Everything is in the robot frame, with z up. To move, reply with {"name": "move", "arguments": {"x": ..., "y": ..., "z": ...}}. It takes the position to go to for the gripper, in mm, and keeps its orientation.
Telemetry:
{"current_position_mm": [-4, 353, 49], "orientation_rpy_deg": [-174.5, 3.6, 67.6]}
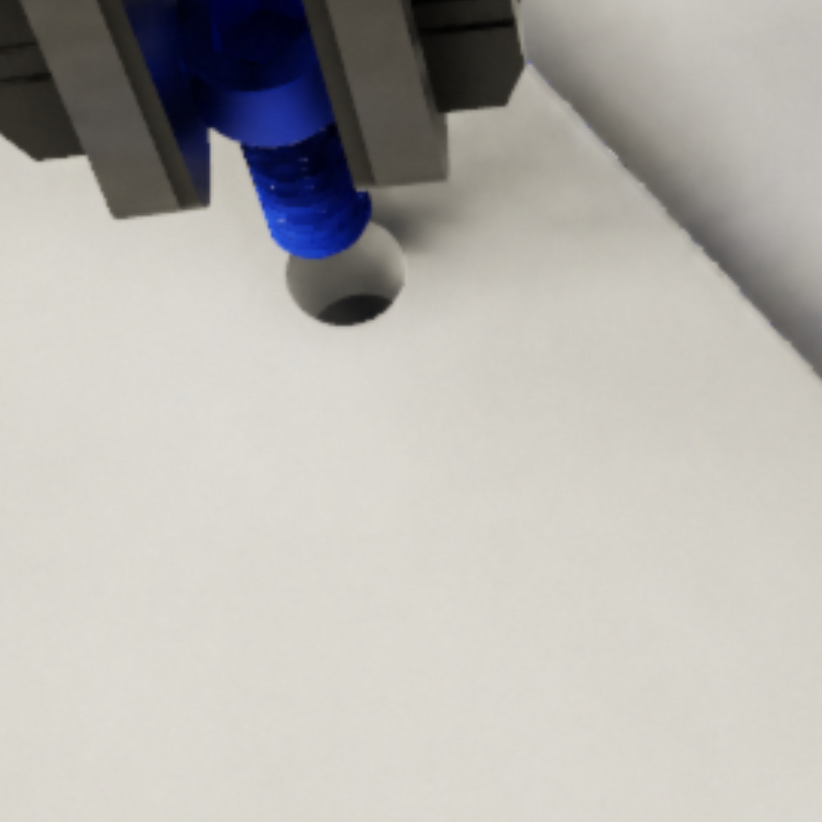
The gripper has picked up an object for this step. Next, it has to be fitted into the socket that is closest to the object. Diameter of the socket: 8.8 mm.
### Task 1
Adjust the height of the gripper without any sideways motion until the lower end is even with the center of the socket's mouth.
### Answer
{"name": "move", "arguments": {"x": -4, "y": 353, "z": 46}}
